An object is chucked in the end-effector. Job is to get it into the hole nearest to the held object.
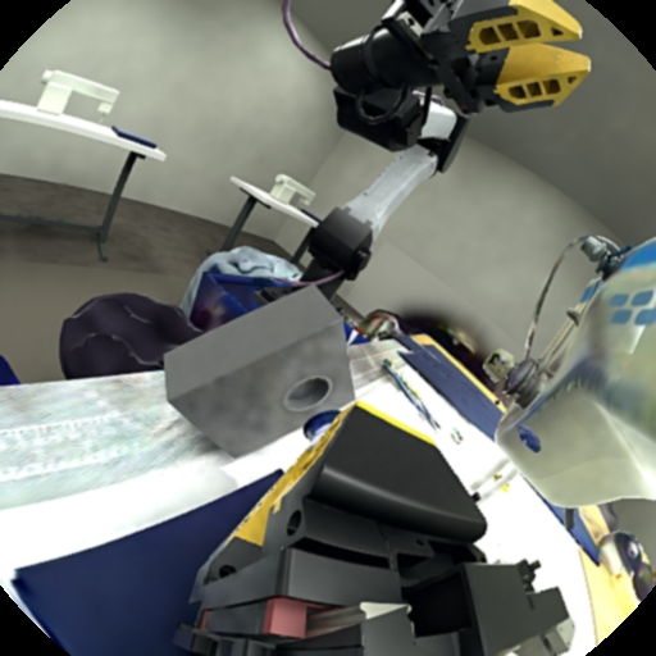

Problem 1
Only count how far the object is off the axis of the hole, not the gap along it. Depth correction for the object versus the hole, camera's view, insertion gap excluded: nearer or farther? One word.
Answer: farther
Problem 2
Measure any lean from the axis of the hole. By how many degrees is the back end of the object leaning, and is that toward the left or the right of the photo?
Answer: 7°, toward the left.
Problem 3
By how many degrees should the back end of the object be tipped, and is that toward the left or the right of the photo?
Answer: 7°, toward the right.
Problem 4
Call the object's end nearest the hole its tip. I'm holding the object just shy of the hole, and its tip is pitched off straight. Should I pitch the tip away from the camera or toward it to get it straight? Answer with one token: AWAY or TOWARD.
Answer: TOWARD
